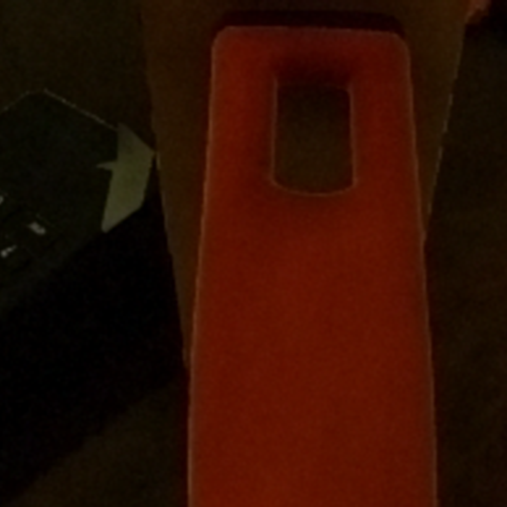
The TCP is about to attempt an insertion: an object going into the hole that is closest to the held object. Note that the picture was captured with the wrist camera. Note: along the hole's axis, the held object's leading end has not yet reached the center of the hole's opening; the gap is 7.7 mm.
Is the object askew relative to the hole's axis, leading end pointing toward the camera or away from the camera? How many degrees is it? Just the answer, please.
toward, 1°
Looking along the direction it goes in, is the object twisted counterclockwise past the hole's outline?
No.
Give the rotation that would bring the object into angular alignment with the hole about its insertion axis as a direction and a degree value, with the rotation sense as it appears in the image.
anticlockwise 2 deg
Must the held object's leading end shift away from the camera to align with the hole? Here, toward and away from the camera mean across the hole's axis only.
yes
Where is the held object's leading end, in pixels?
[310, 38]
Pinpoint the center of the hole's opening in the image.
[308, 34]
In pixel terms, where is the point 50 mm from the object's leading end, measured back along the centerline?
[315, 334]
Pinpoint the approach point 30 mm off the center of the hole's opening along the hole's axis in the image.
[311, 175]
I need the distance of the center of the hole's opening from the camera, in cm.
14.7 cm
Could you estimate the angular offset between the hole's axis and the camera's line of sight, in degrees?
34°
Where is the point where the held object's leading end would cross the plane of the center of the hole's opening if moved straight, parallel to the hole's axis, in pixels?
[309, 8]
